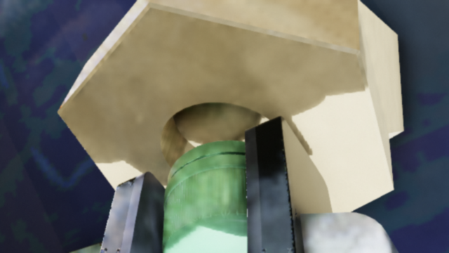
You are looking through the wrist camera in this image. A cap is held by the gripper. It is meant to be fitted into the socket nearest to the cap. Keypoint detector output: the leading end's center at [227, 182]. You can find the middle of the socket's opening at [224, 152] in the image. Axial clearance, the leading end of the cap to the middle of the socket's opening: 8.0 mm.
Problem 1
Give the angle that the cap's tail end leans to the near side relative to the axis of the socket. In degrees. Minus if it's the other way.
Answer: 2

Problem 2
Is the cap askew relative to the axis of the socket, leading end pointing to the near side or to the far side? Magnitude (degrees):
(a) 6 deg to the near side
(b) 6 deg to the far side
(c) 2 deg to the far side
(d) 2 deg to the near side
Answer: c

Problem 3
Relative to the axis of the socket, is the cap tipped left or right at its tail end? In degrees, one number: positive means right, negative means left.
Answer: 10

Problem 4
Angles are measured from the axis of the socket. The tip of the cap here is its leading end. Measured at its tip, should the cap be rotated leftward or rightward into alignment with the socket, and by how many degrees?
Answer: Rightward, 10°

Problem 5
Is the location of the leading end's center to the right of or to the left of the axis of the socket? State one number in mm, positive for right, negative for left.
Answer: 1.9

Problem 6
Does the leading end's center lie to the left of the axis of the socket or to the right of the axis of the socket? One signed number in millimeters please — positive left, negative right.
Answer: -1.9

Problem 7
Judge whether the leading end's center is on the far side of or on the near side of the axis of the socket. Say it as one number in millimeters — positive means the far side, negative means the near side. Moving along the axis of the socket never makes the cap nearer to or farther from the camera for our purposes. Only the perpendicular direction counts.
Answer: 0.0

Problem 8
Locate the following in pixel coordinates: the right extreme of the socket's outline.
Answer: [289, 166]

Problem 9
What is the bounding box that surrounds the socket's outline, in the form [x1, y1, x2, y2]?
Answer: [161, 102, 290, 195]

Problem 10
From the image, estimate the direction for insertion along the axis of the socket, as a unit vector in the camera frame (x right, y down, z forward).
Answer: [0.16, -0.68, 0.72]

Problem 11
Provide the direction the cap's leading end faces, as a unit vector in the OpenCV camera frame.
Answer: [-0.02, -0.68, 0.73]

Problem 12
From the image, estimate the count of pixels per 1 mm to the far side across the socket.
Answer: 3.1

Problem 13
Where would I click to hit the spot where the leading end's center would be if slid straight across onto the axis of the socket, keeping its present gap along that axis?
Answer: [218, 180]

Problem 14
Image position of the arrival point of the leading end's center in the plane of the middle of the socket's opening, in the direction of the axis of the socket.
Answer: [233, 154]
